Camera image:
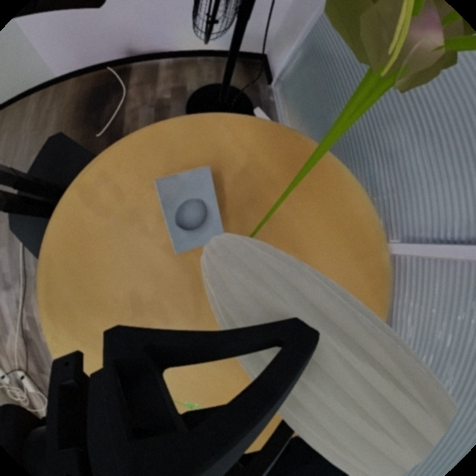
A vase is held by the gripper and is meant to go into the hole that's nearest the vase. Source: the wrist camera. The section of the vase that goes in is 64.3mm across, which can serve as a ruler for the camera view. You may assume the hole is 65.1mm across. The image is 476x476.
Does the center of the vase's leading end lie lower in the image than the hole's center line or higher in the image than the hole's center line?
Lower
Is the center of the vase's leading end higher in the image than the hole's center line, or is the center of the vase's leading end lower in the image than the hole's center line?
Lower
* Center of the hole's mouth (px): (194, 217)
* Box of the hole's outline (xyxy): [175, 198, 213, 236]
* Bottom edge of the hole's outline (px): (195, 236)
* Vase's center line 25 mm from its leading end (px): (233, 265)
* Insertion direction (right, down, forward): [-0.39, -0.30, 0.87]
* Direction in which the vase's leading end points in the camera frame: [-0.39, -0.29, 0.87]
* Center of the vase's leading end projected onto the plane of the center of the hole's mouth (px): (193, 221)
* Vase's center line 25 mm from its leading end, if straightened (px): (233, 265)
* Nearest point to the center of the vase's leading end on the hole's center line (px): (225, 249)
